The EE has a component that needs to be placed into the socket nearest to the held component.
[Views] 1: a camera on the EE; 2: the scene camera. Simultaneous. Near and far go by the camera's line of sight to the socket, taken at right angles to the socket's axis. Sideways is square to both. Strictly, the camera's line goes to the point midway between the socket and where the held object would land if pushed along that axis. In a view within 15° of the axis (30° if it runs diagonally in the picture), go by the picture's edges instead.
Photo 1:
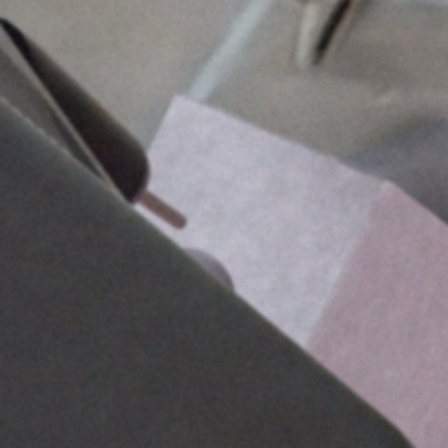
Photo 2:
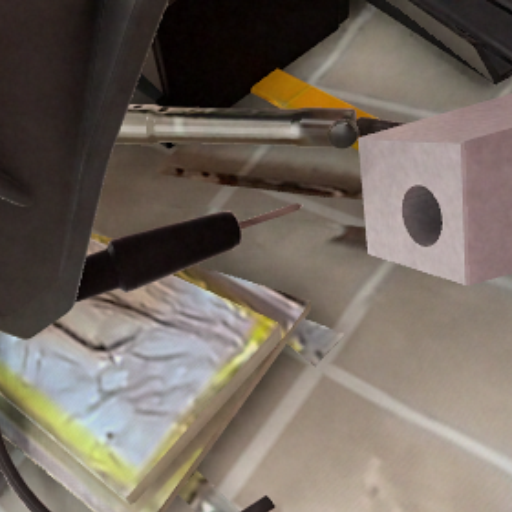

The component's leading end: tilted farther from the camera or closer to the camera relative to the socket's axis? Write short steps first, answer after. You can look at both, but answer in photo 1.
If it were straight, the component would be seen about 28° from end-on
It's seen about 32° from end-on
Its rear end leans 32 - 28 = 4° farther from the camera, so its leading end points closer to the camera
=> closer
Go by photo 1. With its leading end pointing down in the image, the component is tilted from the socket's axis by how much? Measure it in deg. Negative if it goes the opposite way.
3
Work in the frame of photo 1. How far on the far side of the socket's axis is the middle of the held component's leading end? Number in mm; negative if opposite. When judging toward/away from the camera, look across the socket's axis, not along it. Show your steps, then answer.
Photo 1: leading end at x=187, y=226, socket at x=181, y=306
Photo 2: leading end at x=304, y=204, socket at x=421, y=216
Let g be the gap along the axis, d the offset away from photo 1's camera, and s the offset downward in photo 1
s ≈ -6.6 mm
In photo 1 it looks 2.4 mm out along the axis: 0.46 g + 0.89 d + 0.03 s = 2.4
In photo 2 it looks 17.4 mm out along the axis: 0.85 g + 0.17 d - 0.5 s = 17.4
Solving: g = 17.8 mm, d = -6.3 mm
=> -6.3
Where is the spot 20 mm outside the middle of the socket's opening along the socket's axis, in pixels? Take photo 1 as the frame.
x=85, y=259
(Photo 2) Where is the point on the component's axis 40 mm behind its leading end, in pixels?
x=97, y=274
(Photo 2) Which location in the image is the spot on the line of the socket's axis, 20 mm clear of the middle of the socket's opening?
x=314, y=247
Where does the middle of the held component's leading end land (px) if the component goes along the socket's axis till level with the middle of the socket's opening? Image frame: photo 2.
x=397, y=177
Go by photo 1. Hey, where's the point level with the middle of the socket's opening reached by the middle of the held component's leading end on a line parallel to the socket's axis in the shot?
x=266, y=271
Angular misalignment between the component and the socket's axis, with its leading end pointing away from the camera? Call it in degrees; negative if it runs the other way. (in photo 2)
-3
